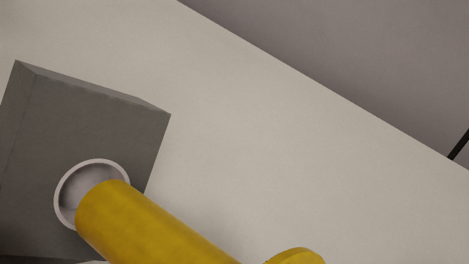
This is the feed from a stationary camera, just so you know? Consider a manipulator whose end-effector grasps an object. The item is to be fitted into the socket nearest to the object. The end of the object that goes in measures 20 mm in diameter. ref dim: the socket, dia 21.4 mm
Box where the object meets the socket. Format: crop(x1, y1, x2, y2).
crop(40, 74, 230, 264)
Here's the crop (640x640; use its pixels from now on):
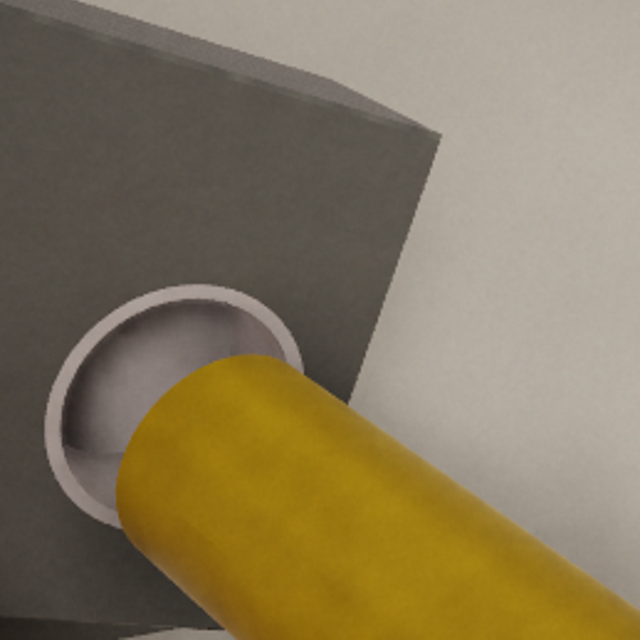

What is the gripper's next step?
Tilt the object's tail end 11° to the left and 7° toward the top of the picture, pivoting on its leading end. Move the object 0.10 cm toward the top of the picture. Then slide it straight in.

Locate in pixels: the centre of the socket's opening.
[180, 410]

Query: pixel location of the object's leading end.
[216, 456]

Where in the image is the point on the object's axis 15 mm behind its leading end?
[316, 535]

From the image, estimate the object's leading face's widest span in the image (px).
238

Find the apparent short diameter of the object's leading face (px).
166

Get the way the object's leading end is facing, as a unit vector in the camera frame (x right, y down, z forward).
[-0.71, -0.33, 0.62]

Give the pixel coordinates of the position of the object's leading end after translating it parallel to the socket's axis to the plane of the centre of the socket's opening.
[183, 419]

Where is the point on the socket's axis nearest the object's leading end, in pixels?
[214, 446]
